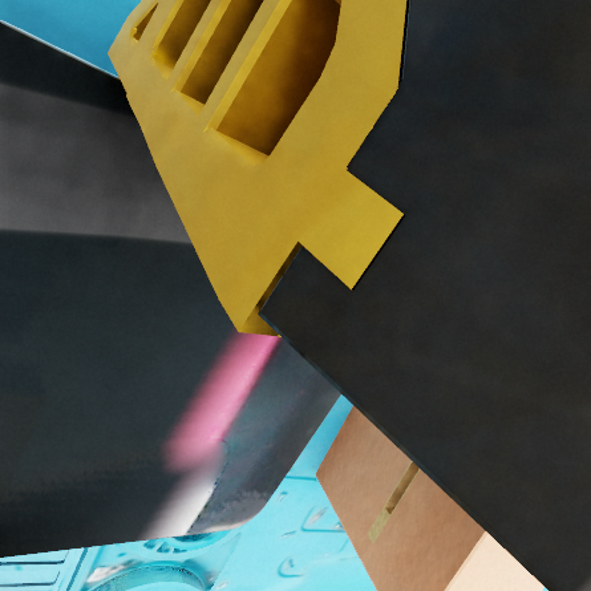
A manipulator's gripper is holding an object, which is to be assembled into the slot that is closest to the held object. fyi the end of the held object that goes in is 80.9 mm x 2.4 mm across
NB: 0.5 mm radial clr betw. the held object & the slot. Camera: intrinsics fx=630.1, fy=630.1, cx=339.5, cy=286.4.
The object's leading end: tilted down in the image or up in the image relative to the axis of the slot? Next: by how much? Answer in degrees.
up, 1°

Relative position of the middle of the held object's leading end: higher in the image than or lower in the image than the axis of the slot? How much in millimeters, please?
lower, 5.5 mm

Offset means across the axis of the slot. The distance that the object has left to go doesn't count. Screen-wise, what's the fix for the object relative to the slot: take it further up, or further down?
Take it further up on the screen.

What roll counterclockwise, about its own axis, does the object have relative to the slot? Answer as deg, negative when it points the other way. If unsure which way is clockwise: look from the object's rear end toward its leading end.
-1

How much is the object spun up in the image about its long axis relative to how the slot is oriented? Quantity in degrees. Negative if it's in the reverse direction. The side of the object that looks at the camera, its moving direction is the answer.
-1

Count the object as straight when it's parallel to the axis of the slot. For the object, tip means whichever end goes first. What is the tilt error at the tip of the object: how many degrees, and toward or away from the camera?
14° away from the camera

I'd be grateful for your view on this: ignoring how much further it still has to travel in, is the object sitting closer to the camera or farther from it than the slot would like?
farther

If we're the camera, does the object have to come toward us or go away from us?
toward us

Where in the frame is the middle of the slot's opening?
(463, 387)

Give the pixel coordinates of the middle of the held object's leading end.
(340, 391)

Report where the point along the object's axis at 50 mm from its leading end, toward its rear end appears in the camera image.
(140, 370)

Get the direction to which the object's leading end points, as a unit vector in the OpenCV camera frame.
[0.64, 0.19, 0.74]

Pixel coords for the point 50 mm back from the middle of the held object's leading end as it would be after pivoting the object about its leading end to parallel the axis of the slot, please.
(111, 358)

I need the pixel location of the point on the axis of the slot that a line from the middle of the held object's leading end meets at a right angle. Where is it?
(356, 368)

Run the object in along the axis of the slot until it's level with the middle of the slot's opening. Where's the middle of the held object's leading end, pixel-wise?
(447, 407)
